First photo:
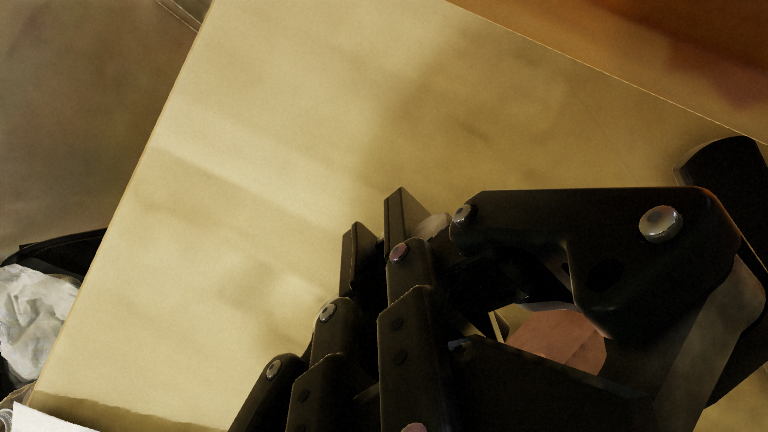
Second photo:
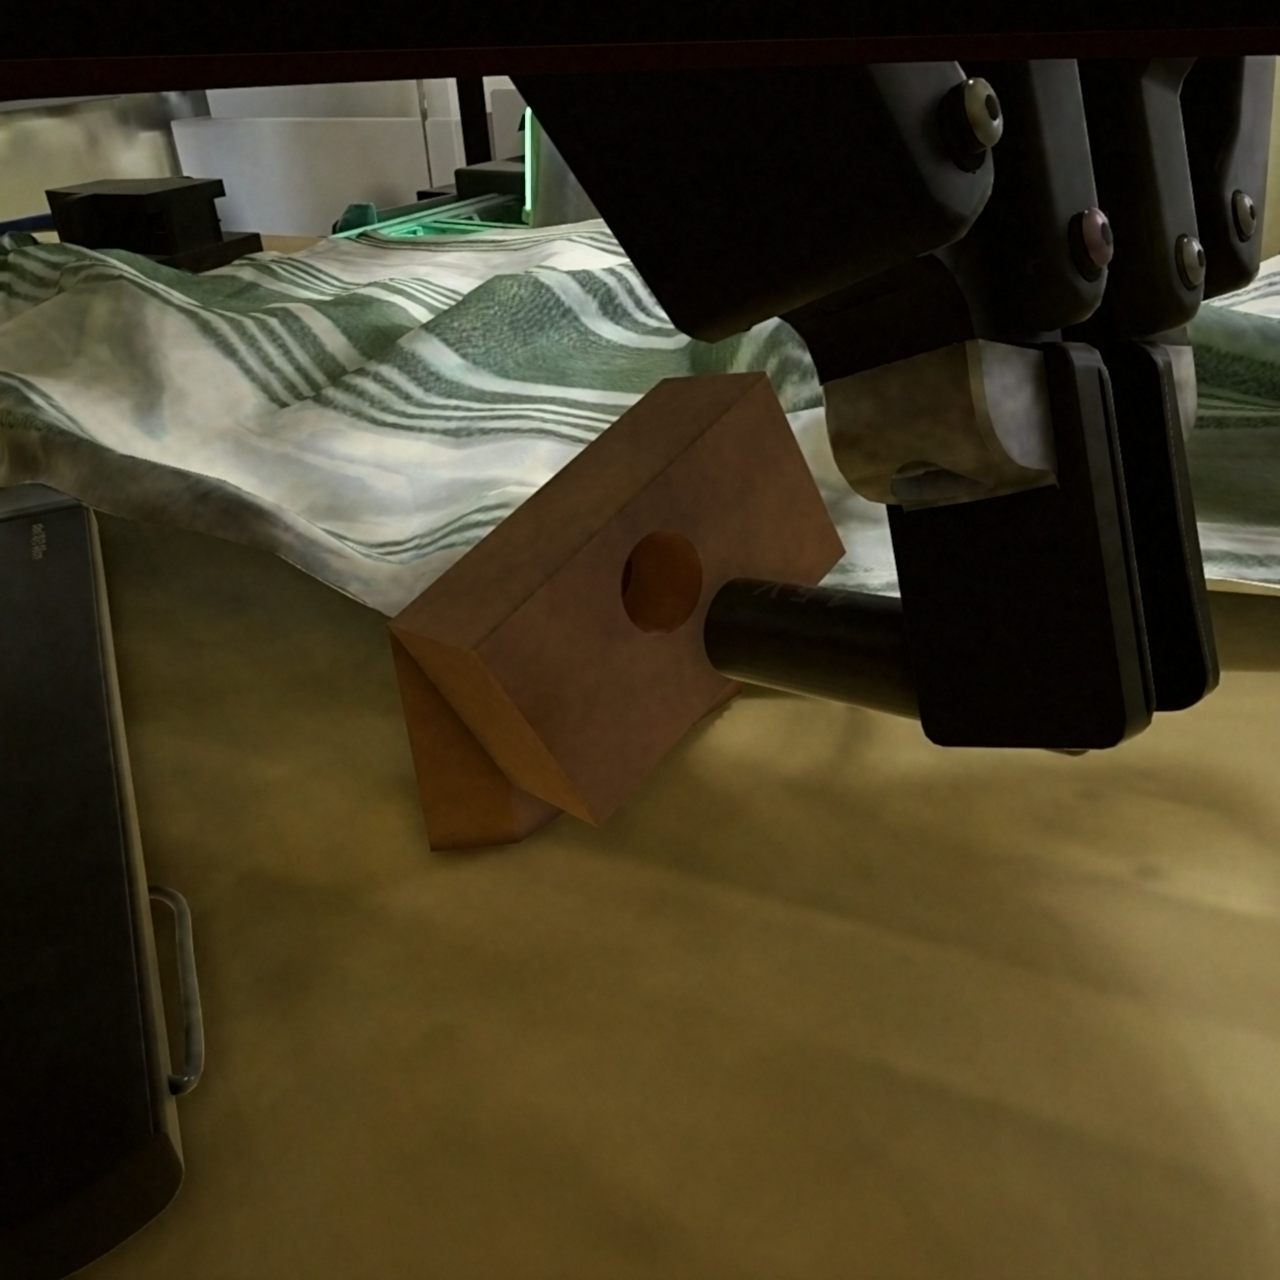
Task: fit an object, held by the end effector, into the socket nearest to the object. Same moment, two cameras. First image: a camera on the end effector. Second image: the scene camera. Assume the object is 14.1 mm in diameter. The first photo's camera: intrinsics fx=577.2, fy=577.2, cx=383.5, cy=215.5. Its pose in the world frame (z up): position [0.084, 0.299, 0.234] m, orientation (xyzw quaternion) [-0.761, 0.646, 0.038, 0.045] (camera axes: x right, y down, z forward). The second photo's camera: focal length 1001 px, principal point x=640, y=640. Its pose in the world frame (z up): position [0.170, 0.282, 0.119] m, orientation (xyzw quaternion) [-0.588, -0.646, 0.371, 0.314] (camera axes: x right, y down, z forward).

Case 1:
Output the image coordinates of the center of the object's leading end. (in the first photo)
x=496, y=343
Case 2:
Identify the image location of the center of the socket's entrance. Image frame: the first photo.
x=525, y=370
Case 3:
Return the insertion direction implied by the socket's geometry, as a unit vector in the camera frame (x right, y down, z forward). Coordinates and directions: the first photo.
[0.61, 0.77, 0.17]
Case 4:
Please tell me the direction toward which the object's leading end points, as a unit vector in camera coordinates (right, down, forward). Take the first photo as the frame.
[0.69, 0.72, 0.13]
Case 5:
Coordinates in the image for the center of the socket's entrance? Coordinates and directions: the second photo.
x=662, y=582
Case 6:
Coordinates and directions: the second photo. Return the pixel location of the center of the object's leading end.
x=728, y=625
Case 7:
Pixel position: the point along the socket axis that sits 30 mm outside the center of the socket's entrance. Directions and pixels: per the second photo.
x=820, y=610
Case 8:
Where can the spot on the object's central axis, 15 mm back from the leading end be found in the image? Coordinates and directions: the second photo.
x=816, y=641
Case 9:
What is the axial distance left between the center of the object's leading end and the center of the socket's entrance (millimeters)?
10.0
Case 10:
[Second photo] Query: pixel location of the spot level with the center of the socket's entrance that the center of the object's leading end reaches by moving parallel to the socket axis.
x=681, y=615
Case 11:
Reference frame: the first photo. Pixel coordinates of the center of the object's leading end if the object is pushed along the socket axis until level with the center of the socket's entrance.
x=514, y=366
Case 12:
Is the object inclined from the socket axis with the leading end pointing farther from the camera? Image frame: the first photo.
No
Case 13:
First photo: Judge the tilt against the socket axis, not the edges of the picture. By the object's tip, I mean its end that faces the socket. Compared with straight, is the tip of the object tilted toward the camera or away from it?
The tip is tilted 2° toward the camera.
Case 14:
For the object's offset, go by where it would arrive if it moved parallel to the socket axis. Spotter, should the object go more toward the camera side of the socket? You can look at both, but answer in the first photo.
Yes
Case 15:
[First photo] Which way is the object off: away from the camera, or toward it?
away
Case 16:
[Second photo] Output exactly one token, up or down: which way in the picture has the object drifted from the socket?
down
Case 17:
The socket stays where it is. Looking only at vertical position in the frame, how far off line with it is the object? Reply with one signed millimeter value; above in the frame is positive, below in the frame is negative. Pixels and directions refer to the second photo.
-4.1 mm
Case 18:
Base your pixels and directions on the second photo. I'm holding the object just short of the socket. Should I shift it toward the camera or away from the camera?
I should shift it toward the camera.
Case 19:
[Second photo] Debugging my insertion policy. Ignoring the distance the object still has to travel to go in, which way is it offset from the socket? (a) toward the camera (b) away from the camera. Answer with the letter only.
b
